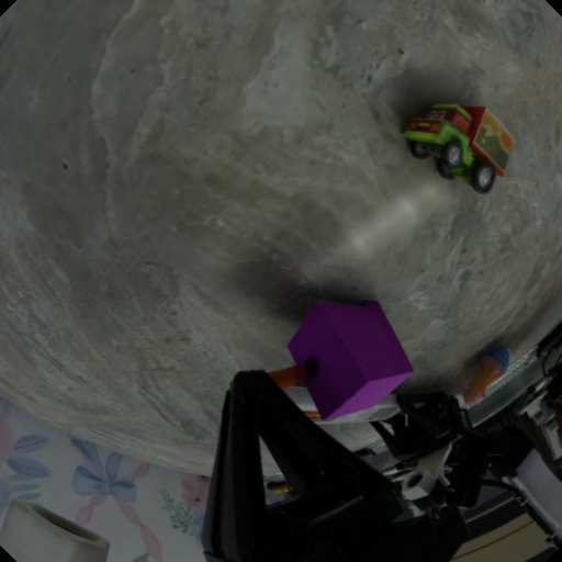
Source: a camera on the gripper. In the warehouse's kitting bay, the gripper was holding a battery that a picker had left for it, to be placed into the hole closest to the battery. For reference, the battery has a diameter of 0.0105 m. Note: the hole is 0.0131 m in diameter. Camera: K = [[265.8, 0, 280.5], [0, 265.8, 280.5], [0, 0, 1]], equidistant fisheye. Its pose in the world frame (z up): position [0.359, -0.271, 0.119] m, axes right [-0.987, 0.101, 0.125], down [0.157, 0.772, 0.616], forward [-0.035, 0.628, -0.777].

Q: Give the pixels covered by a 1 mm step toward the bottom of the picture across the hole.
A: 1.8

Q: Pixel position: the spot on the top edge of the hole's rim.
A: [310, 356]

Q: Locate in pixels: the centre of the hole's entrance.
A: [311, 367]

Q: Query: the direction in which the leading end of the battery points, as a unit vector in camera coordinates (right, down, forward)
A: [0.77, 0.01, 0.64]

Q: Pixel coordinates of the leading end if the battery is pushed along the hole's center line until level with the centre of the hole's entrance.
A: [304, 372]

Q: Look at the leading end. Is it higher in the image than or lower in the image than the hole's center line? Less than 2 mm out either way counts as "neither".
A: Lower

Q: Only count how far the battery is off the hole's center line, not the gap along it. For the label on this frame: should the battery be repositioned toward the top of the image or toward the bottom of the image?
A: Top

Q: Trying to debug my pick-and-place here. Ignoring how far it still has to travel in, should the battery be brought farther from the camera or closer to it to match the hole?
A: Closer

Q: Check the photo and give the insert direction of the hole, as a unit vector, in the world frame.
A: [-0.81, 0.54, -0.22]

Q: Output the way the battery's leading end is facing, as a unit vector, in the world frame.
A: [-0.78, 0.49, -0.39]

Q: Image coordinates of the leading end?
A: [301, 373]

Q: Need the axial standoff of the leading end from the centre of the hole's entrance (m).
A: 0.0020 m

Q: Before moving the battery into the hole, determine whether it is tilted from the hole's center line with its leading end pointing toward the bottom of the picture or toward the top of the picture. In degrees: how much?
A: Up, 9°

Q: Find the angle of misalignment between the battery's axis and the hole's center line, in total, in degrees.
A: 10°
